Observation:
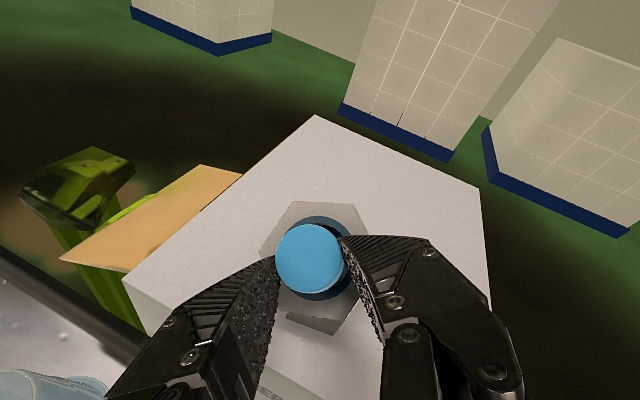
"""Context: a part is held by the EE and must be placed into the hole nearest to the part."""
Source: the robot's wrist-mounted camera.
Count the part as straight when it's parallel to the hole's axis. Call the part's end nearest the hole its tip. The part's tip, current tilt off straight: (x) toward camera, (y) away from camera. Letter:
y

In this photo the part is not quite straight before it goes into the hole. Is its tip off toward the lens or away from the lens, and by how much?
Away from the lens, 8°

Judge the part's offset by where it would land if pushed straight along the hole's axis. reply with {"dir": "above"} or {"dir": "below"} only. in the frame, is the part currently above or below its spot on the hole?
{"dir": "below"}

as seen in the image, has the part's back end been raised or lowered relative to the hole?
it's been raised.

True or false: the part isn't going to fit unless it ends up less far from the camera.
False

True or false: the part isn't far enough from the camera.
True

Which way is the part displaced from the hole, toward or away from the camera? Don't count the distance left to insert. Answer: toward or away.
toward
